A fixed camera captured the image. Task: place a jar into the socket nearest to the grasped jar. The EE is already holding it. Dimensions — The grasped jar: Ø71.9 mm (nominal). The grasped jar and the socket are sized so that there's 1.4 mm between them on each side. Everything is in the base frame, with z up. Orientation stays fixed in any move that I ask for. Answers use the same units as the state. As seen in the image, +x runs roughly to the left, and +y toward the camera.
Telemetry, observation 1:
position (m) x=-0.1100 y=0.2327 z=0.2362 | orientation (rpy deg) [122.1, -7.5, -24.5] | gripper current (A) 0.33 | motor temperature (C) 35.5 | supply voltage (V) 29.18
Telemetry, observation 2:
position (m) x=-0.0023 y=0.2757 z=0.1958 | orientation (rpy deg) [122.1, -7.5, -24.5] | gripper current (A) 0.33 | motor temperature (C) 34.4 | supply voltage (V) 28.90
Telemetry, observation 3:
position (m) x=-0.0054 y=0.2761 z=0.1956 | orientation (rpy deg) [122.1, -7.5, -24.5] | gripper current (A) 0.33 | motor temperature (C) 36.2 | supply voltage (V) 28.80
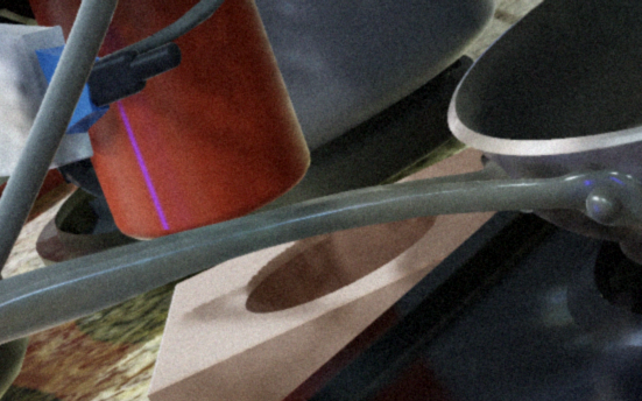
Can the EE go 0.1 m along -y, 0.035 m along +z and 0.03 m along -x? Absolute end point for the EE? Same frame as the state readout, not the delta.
x=-0.0354 y=0.1761 z=0.2306

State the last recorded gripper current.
0.33 A

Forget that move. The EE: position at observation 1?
x=-0.1100 y=0.2327 z=0.2362
